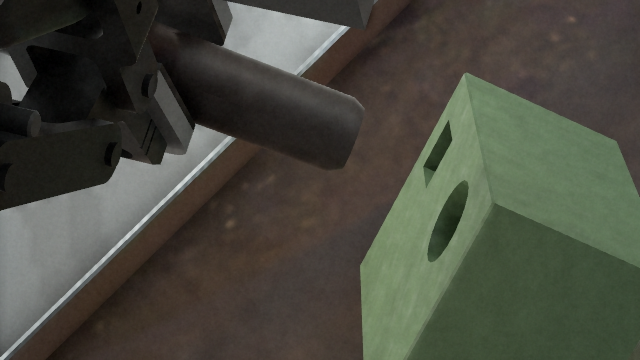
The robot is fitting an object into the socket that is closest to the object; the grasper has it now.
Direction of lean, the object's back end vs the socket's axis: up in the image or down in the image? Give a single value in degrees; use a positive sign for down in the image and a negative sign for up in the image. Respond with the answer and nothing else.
+3.5
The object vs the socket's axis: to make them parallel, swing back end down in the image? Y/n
No
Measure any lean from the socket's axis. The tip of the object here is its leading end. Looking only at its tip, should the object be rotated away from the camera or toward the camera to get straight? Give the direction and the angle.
Away from the camera, 3.8°
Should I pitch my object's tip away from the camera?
Yes.
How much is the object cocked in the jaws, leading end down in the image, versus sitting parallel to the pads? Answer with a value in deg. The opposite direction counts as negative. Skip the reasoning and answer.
+0.8
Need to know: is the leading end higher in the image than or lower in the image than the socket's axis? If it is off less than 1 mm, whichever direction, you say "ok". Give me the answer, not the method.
Higher
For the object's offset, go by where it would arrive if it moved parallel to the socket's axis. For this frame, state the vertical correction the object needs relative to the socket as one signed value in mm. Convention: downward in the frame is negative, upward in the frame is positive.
-8.5 mm
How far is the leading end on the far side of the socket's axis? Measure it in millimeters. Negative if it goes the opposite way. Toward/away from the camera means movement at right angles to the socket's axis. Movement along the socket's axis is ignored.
-7.9
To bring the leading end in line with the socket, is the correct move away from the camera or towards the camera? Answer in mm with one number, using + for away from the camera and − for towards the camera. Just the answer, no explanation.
+7.9
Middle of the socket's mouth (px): x=447, y=221
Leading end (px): x=352, y=138
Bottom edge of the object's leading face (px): x=339, y=172
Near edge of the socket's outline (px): x=457, y=226
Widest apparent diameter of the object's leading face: 72 px
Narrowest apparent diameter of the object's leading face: 8 px
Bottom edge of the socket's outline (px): x=429, y=262
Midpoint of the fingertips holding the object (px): x=161, y=67
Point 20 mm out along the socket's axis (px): x=371, y=187
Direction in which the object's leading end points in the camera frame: [0.93, 0.35, 0.10]
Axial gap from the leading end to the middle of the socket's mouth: 30.0 mm
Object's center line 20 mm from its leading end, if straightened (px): x=272, y=102
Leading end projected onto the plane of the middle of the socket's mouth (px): x=470, y=191
